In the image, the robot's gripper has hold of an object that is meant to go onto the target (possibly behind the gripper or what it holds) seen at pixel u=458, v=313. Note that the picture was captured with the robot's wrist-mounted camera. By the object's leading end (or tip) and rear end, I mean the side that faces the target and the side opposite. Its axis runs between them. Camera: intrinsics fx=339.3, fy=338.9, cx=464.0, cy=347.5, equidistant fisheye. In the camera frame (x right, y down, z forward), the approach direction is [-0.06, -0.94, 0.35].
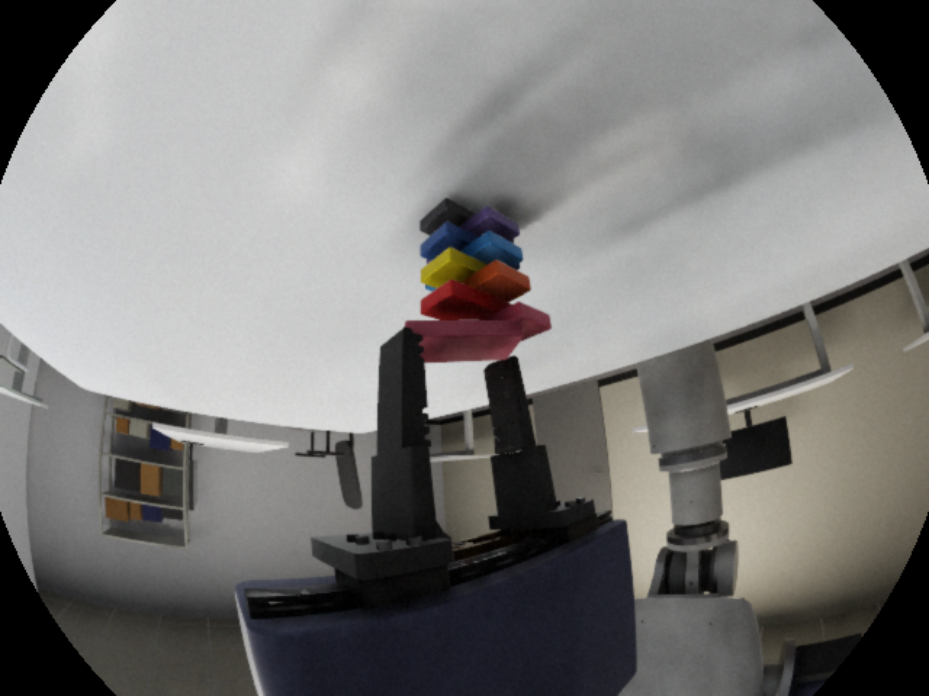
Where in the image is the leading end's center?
[459, 334]

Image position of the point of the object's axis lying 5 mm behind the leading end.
[461, 345]

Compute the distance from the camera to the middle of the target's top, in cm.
13.0 cm

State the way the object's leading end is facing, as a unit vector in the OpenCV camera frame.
[-0.18, -0.86, 0.47]

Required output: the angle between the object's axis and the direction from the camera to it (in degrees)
59 degrees

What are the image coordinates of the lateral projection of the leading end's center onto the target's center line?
[459, 334]

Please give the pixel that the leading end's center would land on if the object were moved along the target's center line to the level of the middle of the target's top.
[458, 312]

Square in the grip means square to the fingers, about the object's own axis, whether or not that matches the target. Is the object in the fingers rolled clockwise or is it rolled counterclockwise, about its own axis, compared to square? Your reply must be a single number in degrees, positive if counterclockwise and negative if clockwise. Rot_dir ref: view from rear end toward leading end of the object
25

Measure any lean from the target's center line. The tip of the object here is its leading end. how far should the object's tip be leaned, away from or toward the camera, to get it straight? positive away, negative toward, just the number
-8°

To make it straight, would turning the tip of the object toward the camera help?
Yes

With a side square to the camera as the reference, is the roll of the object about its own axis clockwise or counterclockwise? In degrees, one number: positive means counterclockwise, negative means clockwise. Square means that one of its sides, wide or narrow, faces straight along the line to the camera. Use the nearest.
-20

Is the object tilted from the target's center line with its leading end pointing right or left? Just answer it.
Left

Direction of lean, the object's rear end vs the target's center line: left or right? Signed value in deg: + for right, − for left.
7

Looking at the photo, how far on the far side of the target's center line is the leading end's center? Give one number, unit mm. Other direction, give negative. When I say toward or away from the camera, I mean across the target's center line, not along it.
-0.4

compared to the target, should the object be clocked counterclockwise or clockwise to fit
clockwise

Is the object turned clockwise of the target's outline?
No.
